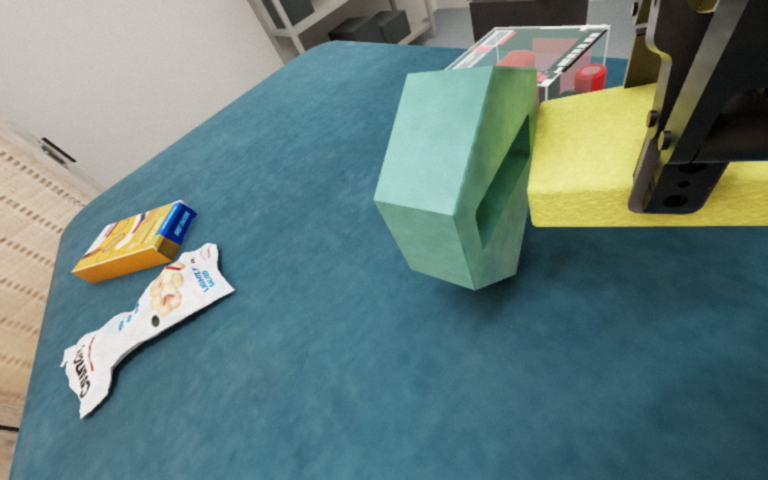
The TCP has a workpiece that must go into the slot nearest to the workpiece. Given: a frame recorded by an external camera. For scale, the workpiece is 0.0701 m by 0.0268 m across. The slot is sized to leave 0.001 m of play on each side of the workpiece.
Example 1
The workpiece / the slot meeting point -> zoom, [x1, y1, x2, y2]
[390, 20, 730, 360]
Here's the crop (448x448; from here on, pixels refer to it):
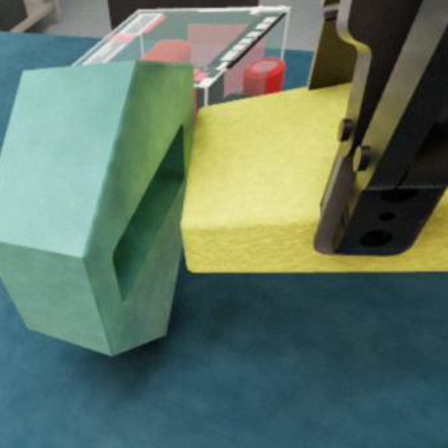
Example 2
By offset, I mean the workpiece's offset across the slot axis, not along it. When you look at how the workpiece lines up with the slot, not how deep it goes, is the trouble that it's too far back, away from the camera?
Yes
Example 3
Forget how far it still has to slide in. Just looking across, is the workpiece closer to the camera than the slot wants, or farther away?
farther away
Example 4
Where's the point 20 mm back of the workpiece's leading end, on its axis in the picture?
(251, 179)
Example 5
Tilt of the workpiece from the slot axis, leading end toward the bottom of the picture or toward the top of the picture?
down
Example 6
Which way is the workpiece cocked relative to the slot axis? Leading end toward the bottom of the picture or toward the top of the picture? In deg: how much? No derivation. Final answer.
down, 11 deg
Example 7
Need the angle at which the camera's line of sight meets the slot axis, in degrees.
73 deg
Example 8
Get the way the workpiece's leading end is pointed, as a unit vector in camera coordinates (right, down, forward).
[-0.85, -0.02, 0.53]
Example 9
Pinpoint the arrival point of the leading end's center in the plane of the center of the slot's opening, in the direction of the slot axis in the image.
(170, 184)
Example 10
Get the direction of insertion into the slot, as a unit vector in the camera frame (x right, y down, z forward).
[-0.79, -0.22, 0.57]
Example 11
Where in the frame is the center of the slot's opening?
(153, 210)
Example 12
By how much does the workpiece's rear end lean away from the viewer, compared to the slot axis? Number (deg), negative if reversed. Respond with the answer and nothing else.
6
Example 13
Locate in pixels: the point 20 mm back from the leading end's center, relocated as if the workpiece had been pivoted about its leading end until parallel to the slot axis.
(249, 190)
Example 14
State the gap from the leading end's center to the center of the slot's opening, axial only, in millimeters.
8.2 mm
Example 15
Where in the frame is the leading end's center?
(191, 186)
